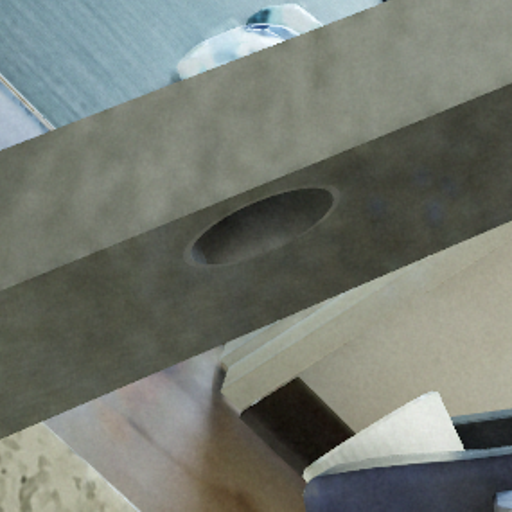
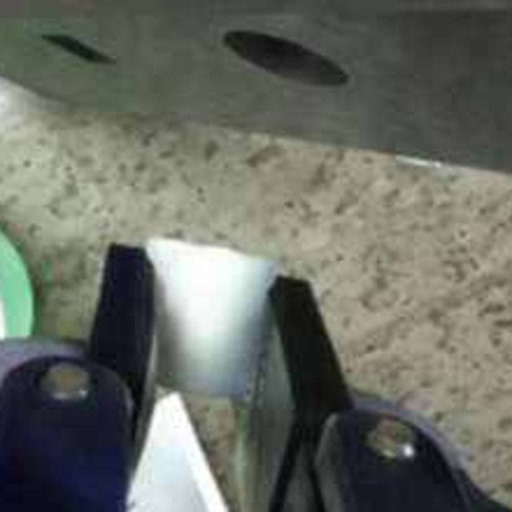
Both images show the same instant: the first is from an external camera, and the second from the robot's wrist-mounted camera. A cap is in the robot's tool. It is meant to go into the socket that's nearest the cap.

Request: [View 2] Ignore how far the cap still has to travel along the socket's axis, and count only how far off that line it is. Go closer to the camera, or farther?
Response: Farther.
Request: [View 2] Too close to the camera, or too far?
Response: Too close.
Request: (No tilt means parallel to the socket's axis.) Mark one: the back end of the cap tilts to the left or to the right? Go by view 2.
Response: right
